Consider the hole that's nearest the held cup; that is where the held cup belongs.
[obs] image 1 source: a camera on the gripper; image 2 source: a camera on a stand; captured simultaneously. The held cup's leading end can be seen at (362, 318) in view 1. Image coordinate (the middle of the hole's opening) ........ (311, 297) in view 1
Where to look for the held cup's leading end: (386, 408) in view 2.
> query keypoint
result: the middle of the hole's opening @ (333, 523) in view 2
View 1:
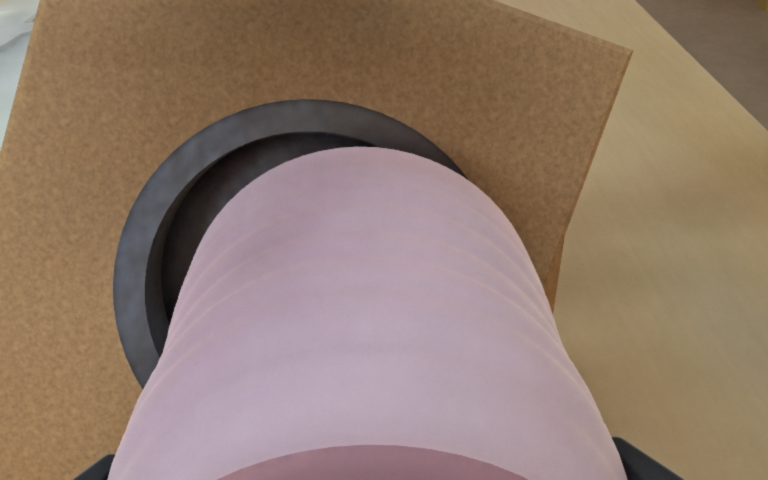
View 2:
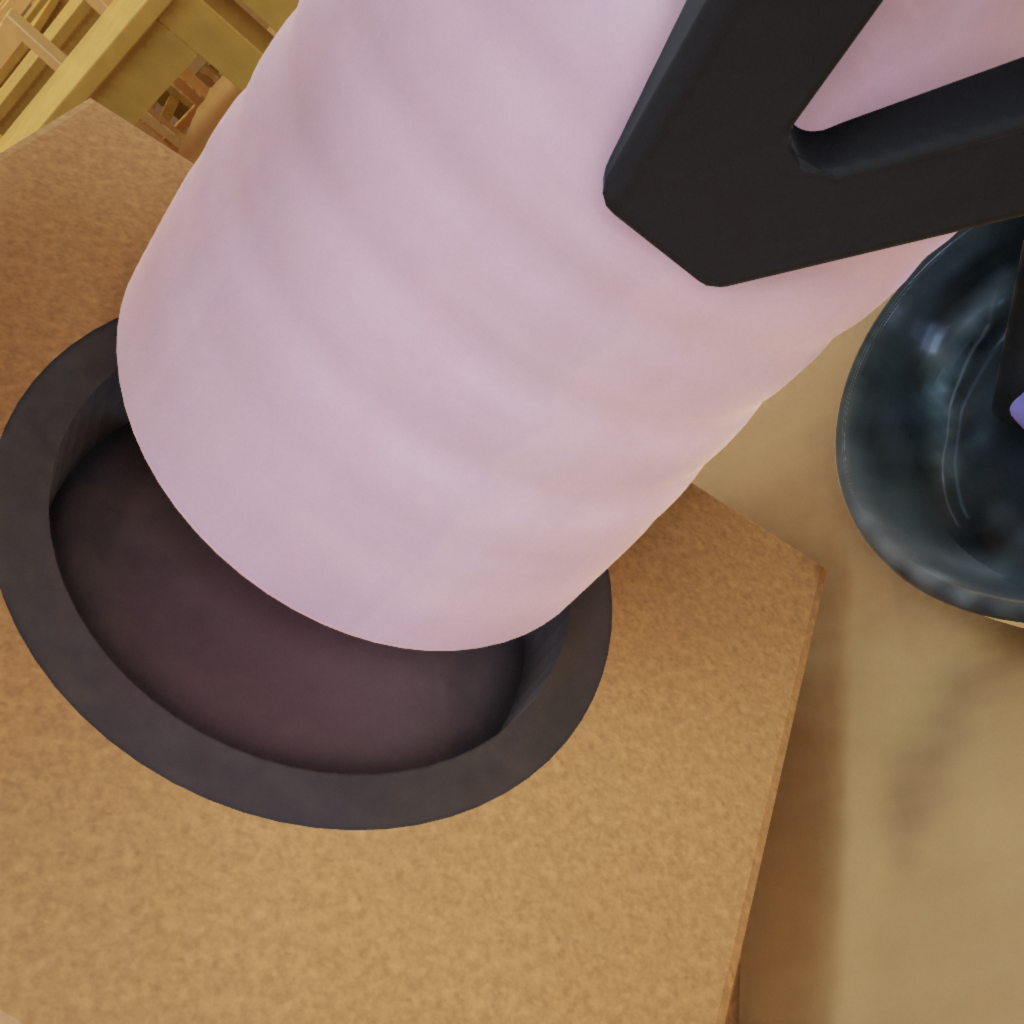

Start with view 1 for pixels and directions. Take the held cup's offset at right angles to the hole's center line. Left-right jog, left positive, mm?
11.8 mm

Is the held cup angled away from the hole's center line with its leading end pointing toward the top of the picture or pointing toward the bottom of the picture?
Up

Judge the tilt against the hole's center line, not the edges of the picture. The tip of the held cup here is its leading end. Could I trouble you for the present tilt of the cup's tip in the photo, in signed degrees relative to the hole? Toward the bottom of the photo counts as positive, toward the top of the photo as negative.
-8°

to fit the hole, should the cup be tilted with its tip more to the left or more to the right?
left

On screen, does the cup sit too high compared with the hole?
No

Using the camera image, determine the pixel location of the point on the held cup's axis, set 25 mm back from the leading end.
(360, 369)

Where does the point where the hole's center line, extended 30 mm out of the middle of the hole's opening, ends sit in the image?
(305, 332)

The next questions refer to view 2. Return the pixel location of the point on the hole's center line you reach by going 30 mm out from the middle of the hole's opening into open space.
(402, 394)

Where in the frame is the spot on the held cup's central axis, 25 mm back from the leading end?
(472, 301)

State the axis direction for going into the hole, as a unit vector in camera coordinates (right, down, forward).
[-0.41, 0.57, 0.72]

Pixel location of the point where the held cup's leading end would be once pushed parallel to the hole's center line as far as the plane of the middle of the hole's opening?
(355, 467)

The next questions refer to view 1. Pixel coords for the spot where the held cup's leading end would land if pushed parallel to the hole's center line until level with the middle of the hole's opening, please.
(360, 302)
